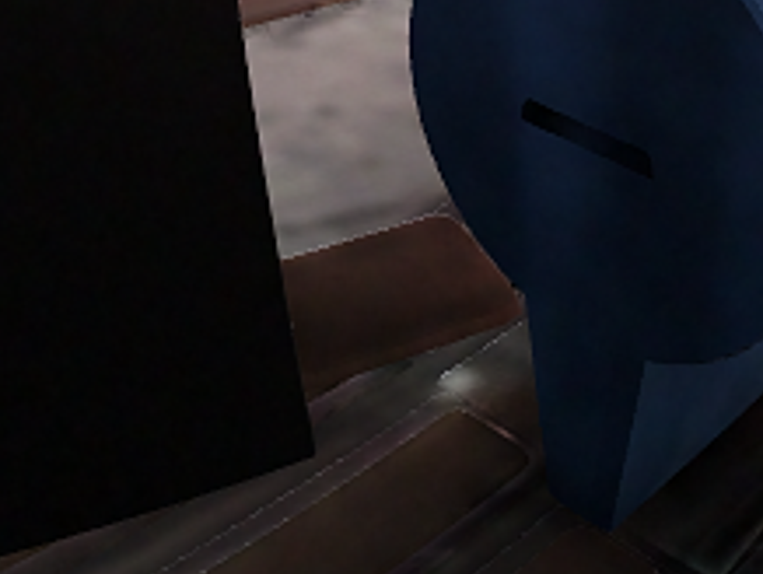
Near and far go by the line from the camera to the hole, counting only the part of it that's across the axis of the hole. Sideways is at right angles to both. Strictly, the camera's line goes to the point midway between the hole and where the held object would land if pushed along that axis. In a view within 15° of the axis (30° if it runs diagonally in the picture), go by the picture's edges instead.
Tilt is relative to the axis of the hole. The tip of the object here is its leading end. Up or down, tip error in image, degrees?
Down 12.4°
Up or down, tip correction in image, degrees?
Up 12.4°
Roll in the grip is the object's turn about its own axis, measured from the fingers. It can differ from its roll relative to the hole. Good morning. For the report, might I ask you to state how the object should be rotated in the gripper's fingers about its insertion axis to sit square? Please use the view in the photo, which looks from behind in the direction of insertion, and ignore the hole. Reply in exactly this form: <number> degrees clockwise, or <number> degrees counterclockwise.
9.2 degrees counterclockwise
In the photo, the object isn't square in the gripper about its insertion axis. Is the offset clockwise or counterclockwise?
Clockwise
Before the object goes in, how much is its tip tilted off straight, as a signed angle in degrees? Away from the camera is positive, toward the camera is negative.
-11.1°
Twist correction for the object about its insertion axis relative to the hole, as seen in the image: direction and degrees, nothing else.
counterclockwise 5.5°
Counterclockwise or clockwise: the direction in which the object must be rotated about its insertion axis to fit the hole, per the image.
counterclockwise
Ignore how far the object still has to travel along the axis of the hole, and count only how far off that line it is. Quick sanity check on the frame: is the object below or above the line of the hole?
Below
